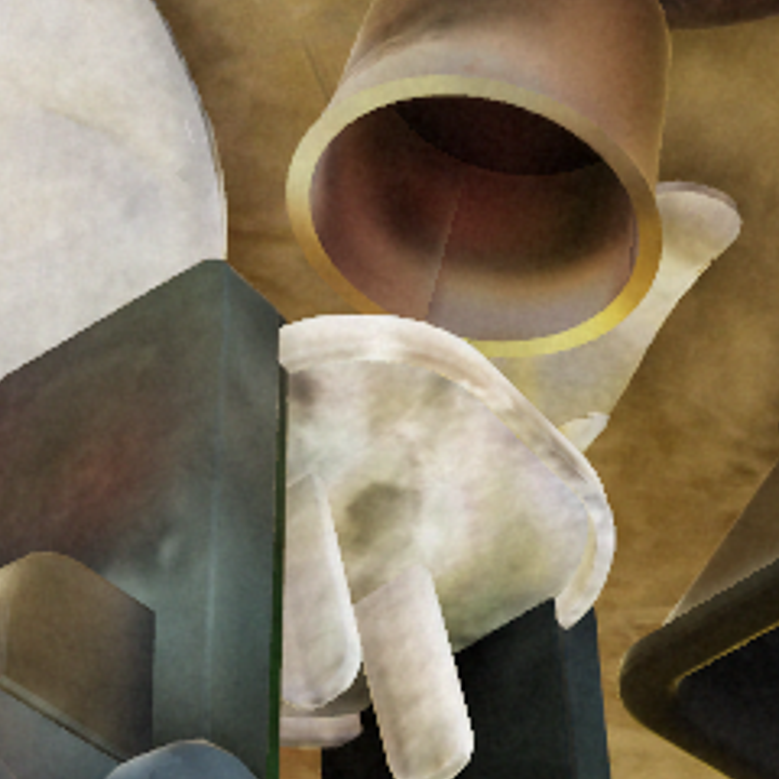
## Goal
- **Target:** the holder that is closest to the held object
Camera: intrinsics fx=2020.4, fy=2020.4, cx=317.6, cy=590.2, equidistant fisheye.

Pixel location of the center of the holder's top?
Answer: (472, 225)

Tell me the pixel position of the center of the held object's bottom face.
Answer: (333, 532)

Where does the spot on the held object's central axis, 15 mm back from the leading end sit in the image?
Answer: (371, 693)

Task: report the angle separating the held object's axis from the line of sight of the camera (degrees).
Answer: 46°

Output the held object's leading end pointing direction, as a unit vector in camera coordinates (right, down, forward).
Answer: [-0.16, -0.72, 0.67]

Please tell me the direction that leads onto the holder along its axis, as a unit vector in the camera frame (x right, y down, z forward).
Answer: [0.23, -0.78, 0.58]

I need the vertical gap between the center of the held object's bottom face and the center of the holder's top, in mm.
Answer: 28.5 mm

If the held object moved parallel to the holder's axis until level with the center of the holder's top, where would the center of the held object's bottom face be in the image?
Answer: (414, 257)

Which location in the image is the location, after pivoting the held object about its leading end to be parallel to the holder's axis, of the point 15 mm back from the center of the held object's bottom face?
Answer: (282, 706)

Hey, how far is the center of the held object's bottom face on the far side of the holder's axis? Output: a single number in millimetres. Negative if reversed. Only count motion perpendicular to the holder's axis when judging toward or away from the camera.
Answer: 5.1

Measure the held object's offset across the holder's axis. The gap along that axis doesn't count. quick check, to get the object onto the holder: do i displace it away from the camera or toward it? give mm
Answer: toward the camera, 5.1 mm

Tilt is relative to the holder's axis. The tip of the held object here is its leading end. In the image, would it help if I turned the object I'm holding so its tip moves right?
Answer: Yes

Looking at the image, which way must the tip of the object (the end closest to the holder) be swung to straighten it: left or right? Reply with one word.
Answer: right

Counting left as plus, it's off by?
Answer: 3.6 mm

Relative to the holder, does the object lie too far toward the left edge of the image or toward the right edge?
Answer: It lies too far toward the left edge.

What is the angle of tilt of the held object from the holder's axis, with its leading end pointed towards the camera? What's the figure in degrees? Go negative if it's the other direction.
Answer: -11

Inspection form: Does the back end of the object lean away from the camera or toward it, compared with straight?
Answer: The back end leans 11° toward the camera.

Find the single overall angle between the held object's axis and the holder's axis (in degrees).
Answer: 23°
